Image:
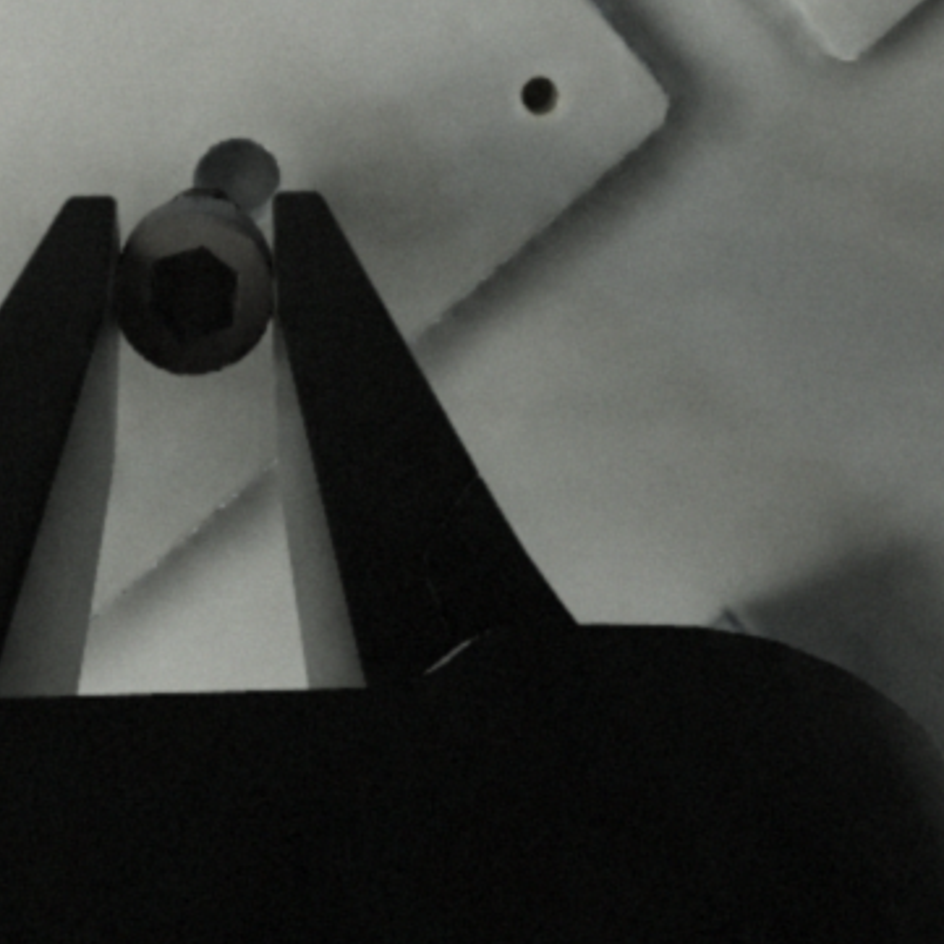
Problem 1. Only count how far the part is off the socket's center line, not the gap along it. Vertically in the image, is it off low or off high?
Low

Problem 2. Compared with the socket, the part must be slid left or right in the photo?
Right

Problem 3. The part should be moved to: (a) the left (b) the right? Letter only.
b

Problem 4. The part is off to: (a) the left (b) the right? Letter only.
a
